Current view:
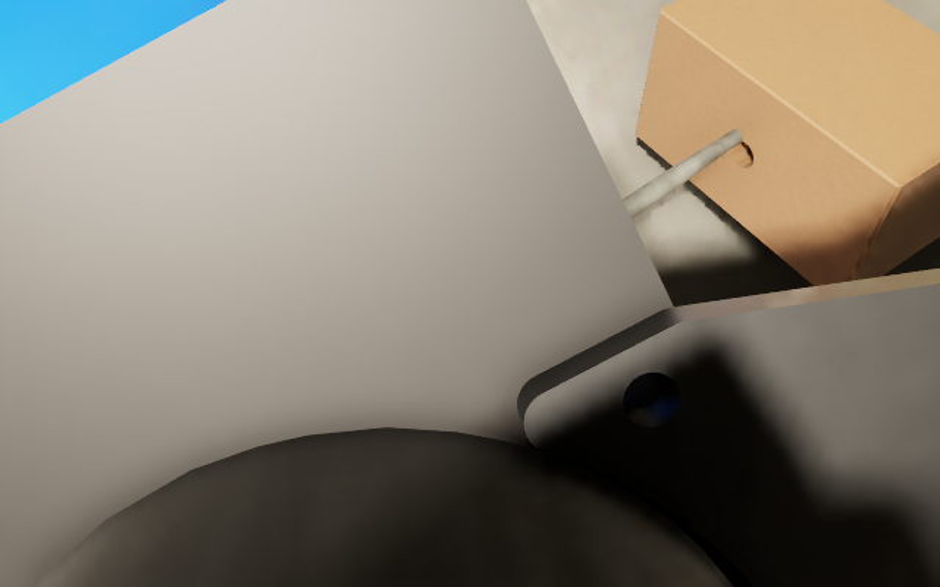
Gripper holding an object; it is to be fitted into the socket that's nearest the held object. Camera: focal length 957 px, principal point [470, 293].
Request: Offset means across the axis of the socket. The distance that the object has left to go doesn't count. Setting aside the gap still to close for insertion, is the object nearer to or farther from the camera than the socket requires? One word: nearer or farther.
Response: nearer
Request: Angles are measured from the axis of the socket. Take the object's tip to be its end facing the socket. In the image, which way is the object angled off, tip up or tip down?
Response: Tip up
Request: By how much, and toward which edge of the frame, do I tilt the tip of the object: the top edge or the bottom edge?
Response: 4.0° toward the bottom edge
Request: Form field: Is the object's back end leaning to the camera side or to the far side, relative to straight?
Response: The back end leans 2.3° to the far side.
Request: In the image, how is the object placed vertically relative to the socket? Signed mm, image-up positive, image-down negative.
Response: +3.9 mm
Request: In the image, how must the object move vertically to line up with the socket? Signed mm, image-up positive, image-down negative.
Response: -3.9 mm
